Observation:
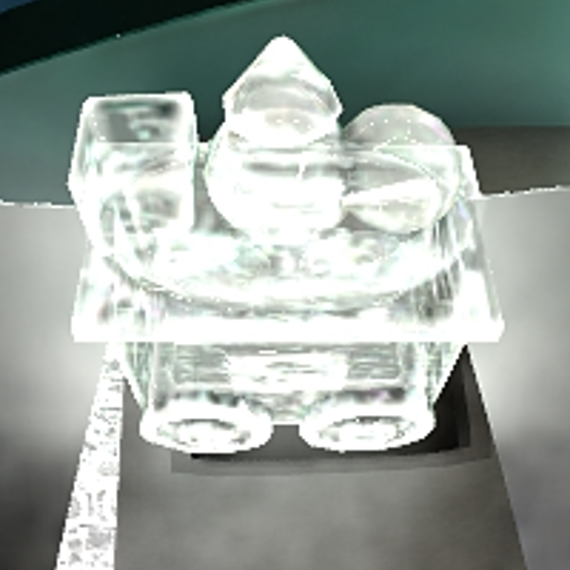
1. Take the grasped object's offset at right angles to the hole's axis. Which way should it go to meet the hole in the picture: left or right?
Right
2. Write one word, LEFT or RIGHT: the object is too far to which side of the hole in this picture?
LEFT
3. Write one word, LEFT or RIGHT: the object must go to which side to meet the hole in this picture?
RIGHT
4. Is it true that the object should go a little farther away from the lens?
Yes
